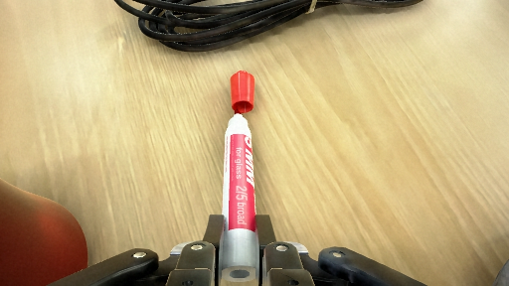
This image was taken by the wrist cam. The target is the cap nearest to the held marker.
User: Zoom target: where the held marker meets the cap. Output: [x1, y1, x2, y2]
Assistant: [200, 90, 300, 190]
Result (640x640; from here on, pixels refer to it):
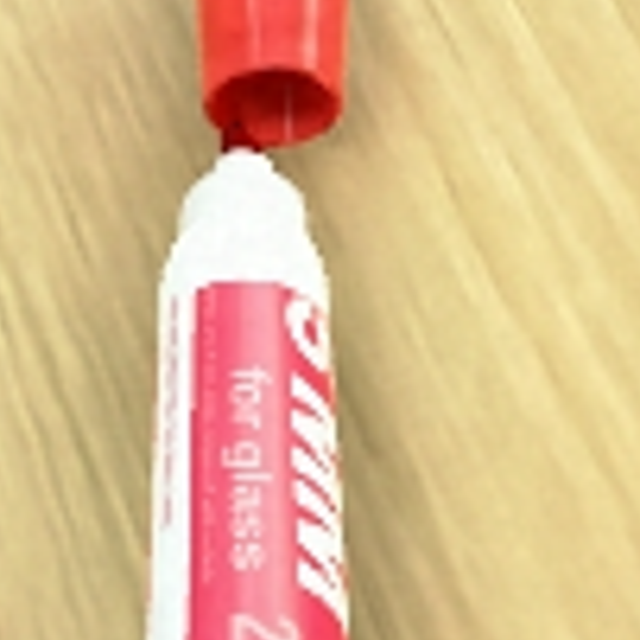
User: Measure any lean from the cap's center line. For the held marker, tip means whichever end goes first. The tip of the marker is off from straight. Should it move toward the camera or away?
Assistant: toward
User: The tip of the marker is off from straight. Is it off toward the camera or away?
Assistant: away
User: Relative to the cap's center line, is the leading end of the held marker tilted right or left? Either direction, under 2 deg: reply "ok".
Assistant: ok
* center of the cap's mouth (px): [273, 108]
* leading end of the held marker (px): [236, 130]
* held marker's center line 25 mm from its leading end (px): [237, 295]
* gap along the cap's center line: 2 mm
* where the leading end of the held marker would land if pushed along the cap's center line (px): [236, 116]
